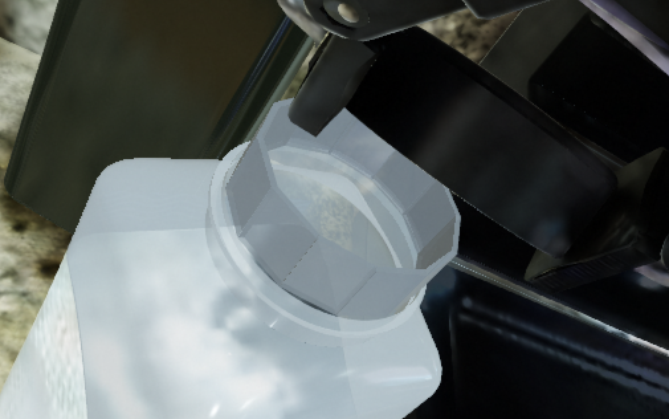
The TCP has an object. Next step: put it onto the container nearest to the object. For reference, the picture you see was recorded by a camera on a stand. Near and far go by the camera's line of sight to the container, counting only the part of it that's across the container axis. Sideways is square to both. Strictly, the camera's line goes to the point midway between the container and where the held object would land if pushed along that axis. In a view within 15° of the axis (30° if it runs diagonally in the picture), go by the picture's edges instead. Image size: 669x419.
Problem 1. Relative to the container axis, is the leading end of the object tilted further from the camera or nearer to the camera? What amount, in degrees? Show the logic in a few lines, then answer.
If it were straight, the object would be seen about 59° from end-on
It's seen about 87° from end-on
Its top leans 87 - 59 = 28° further from the camera, so its leading end points nearer to the camera
Answer: nearer, 28°
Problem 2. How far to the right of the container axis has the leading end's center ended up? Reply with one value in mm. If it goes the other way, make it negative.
12.9
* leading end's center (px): [450, 179]
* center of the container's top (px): [368, 179]
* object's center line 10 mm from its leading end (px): [479, 138]
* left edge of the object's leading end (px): [337, 98]
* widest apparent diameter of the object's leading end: 274 px
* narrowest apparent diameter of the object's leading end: 16 px
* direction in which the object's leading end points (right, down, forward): [-0.58, 0.80, 0.16]
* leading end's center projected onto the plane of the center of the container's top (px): [415, 217]
